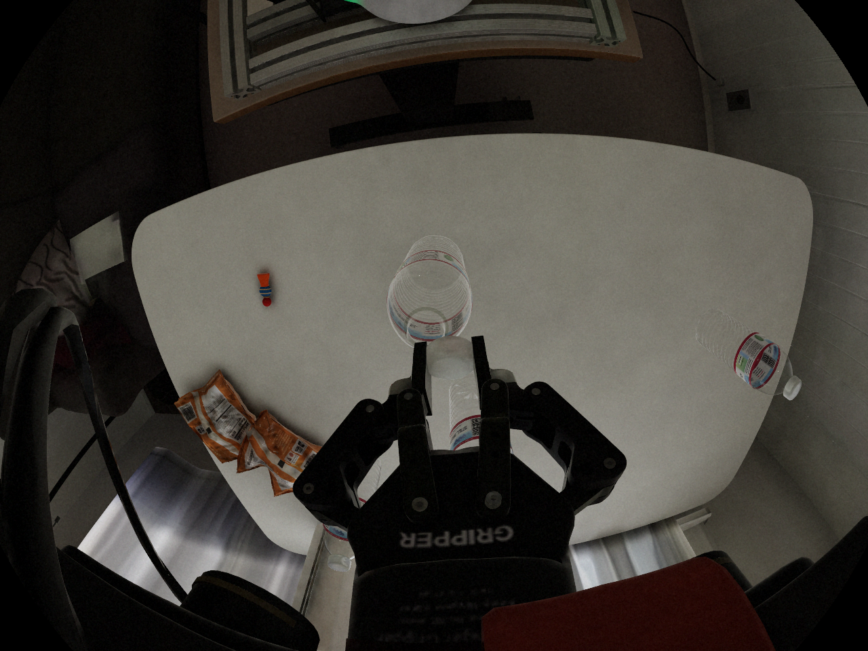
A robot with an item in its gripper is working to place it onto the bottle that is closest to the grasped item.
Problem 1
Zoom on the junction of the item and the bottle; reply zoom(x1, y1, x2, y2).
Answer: zoom(370, 270, 510, 410)
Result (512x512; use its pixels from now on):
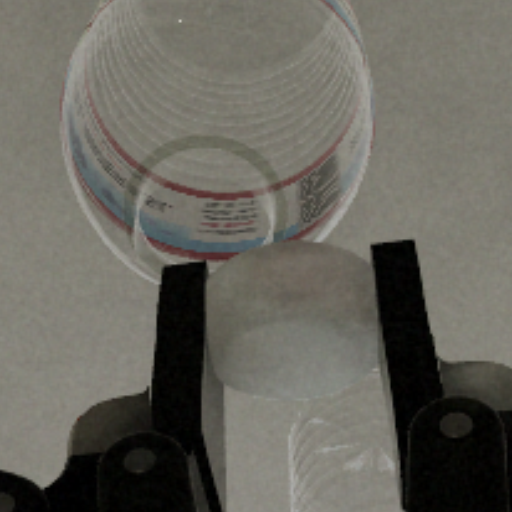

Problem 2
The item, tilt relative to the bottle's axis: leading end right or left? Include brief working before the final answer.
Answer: Leading end at (291, 295)
10 mm back along its center line: (295, 348)
If it were straight, that would be at (292, 326)
The difference has a component of 3.8 px right
At about 6.68 px/mm, that's 3.8 / 6.68 = 0.6 mm
Its back end leans asin(0.6 / 10) = 3° that way, so its leading end points left
So: Left

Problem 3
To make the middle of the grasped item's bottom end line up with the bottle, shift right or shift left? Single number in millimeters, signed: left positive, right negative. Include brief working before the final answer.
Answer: Leading end at (291, 295), bottle at (202, 239)
Gap along the axis ≈ 8.2 mm
Pushed straight on, it lands at (289, 272)
Its miss has a component of 87.4 px right
Scale that way ≈ 6.22 px/mm
Offset = 87.4 / 6.22 = 14.1 mm
So: 14.1

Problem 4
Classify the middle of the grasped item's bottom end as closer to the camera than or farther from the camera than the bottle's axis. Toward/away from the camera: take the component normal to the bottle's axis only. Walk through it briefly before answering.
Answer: Leading end at (291, 295), bottle at (202, 239)
Gap along the axis ≈ 8.2 mm
Pushed straight on, it lands at (289, 272)
Its miss has a component of 32.4 px farther from the camera
Scale that way ≈ 5.59 px/mm
Offset = 32.4 / 5.59 = 5.8 mm
So: Farther

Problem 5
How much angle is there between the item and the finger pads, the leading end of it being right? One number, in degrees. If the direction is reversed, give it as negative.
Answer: 0

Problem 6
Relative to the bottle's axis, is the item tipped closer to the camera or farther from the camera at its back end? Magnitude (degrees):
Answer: 26 degrees farther

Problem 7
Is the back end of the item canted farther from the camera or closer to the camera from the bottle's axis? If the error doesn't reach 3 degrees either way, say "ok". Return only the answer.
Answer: Farther
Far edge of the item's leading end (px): (285, 346)
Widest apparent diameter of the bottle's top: 140 px
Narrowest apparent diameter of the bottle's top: 125 px
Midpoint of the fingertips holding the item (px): (292, 297)
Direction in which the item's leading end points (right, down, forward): [-0.04, -0.76, 0.65]
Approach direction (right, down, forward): [0.01, -0.39, 0.92]
